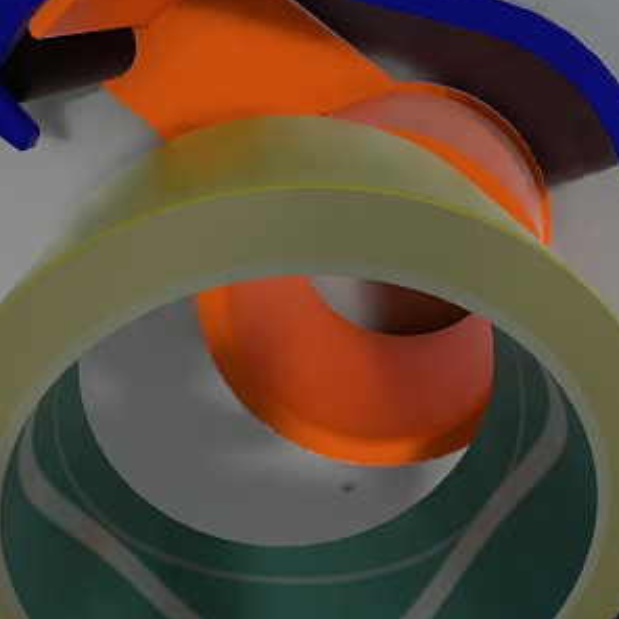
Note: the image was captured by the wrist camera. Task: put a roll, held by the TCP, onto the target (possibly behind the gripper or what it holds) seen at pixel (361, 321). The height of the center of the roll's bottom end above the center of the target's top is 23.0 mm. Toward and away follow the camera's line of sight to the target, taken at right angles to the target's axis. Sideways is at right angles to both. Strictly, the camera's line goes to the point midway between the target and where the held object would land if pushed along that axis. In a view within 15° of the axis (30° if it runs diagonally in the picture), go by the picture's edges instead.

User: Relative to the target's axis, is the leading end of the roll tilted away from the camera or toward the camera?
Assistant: Away
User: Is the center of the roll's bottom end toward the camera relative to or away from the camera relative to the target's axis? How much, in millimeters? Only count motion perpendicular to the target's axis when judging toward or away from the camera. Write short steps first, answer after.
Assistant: Leading end at [289, 389], target at [361, 321]
Gap along the axis ≈ 23.0 mm
Pushed straight on, it lands at [318, 336]
Its miss has a component of 33.3 px away from the camera
Scale that way ≈ 4.3 px/mm
Offset = 33.3 / 4.3 = 7.7 mm
Answer: Away, 7.7 mm
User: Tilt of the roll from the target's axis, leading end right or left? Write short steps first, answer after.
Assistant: Leading end at [289, 389]
30 mm back along its center line: [297, 486]
If it were straight, that would be at [235, 486]
The difference has a component of 55.5 px right
At about 6.7 px/mm, that's 55.5 / 6.7 = 8.3 mm
Its tail end leans asin(8.3 / 30) = 16° that way, so its leading end points left
Answer: Left
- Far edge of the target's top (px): [295, 448]
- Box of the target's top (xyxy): [193, 132, 551, 467]
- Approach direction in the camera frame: [0.26, -0.52, 0.81]
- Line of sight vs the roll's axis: 29°
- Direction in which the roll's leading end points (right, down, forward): [-0.05, -0.52, 0.85]
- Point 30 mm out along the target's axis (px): [329, 392]
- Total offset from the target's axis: 10.2 mm
